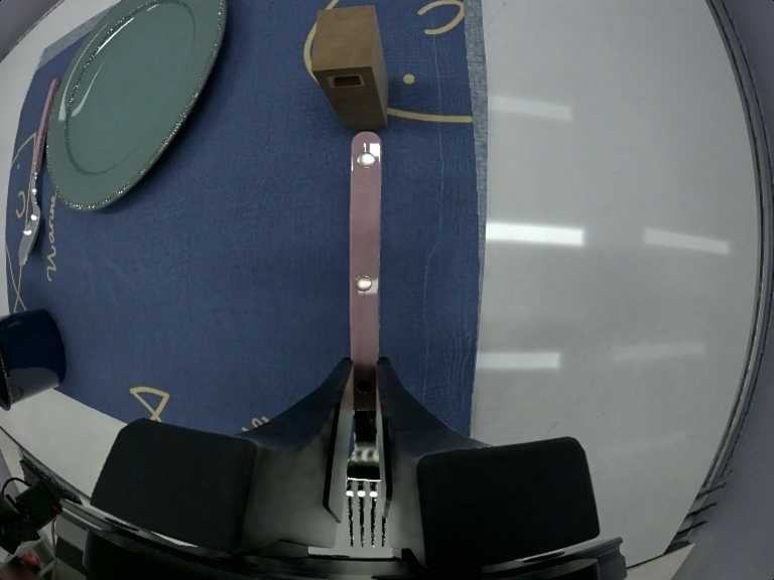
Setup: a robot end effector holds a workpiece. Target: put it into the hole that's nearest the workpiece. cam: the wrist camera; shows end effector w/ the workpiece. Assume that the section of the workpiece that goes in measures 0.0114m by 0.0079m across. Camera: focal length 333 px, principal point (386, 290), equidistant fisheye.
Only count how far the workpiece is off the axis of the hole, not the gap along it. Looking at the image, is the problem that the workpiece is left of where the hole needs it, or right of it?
It's right of it.
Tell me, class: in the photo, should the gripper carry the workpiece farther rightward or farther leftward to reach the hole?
It should carry it farther leftward.
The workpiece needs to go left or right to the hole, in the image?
Left
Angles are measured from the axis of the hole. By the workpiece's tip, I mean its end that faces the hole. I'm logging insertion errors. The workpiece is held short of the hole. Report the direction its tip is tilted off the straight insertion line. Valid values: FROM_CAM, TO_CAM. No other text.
TO_CAM
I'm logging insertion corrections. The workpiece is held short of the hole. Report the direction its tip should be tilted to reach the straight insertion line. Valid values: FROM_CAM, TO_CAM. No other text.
FROM_CAM
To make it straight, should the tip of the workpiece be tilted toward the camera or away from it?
The tip should be tilted 7° away from the camera.
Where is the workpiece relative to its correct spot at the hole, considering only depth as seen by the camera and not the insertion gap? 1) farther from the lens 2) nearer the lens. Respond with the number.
2
